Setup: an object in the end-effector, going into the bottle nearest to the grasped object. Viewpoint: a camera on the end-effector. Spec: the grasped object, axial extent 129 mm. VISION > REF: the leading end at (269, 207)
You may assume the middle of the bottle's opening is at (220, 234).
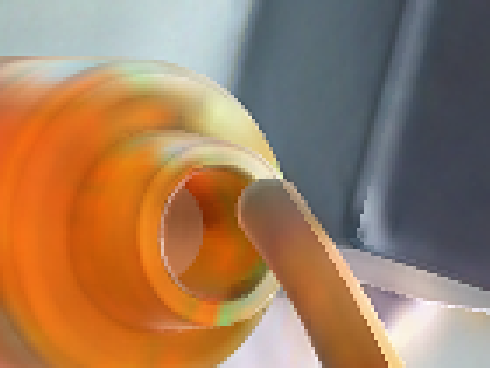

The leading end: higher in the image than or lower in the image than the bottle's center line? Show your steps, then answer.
Leading end at (269, 207), bottle at (220, 234)
Gap along the axis ≈ 17.5 mm
Pushed straight in, it lands at (188, 204)
Its miss has a component of 28.2 px toward the top of the picture
Scale that way ≈ 8.99 px/mm
Offset = 28.2 / 8.99 = 3.1 mm
Final answer: Higher
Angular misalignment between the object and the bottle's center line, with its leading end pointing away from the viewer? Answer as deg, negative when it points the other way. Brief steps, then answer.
Leading end at (269, 207)
30 mm back along its center line: (319, 302)
If it were straight, that would be at (445, 213)
The difference has a component of 101.3 px toward the viewer
At about 9.77 px/mm, that's 101.3 / 9.77 = 10.4 mm
Its rear end leans asin(10.4 / 30) = 20° that way, so its leading end points away from the viewer
Final answer: 20
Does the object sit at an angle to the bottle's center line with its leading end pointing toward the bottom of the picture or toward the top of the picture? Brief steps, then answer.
Leading end at (269, 207)
30 mm back along its center line: (319, 302)
If it were straight, that would be at (445, 213)
The difference has a component of 94.9 px toward the bottom of the picture
At about 11.57 px/mm, that's 94.9 / 11.57 = 8.2 mm
Its rear end leans asin(8.2 / 30) = 16° that way, so its leading end points toward the top of the picture
Final answer: Up
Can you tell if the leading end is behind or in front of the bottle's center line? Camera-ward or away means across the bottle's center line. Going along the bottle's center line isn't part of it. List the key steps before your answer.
Leading end at (269, 207), bottle at (220, 234)
Gap along the axis ≈ 17.5 mm
Pushed straight in, it lands at (188, 204)
Its miss has a component of 33.4 px toward the viewer
Scale that way ≈ 7.94 px/mm
Offset = 33.4 / 7.94 = 4.2 mm
Final answer: In front
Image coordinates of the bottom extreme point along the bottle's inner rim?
(216, 300)
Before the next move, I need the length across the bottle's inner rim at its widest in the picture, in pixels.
132 px
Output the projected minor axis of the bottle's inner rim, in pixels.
112 px
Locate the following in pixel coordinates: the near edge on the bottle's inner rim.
(161, 231)
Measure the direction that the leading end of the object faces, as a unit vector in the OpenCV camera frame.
[-0.01, -0.27, 0.96]
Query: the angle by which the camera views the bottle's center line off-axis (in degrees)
29°
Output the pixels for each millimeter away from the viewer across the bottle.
7.9
